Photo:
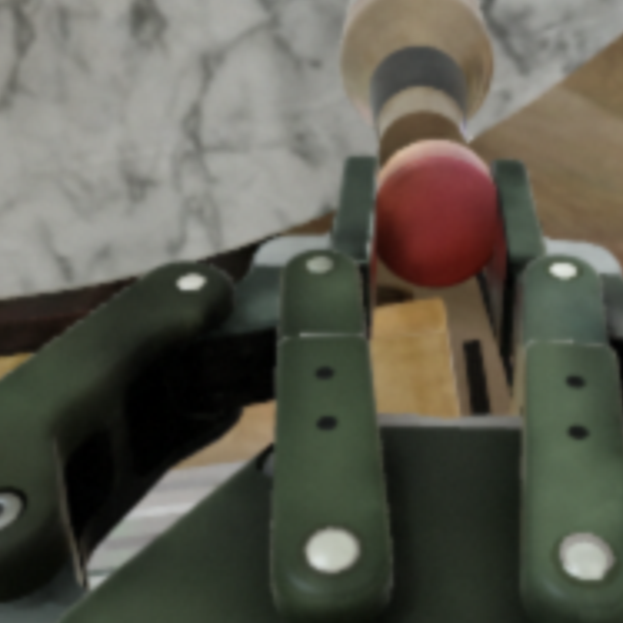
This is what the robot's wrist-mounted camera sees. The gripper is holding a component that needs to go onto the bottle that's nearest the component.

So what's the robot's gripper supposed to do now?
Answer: Tilt the component's back end 9.3 degrees further from the camera, pivoting on its leading end. Shift the component 2 mm to the left and 2 mm further from the camera. Then push it straight on.
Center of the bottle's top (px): (422, 153)
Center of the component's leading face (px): (434, 201)
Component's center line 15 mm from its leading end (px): (438, 220)
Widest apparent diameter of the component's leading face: 124 px
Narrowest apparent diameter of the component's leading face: 119 px
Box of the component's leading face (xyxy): [372, 139, 495, 260]
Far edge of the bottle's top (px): (426, 195)
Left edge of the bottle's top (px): (377, 157)
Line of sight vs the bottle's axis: 20.5 degrees
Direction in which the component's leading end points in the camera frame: [-0.04, -0.30, 0.95]
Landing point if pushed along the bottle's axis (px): (429, 143)
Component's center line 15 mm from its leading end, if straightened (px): (437, 233)
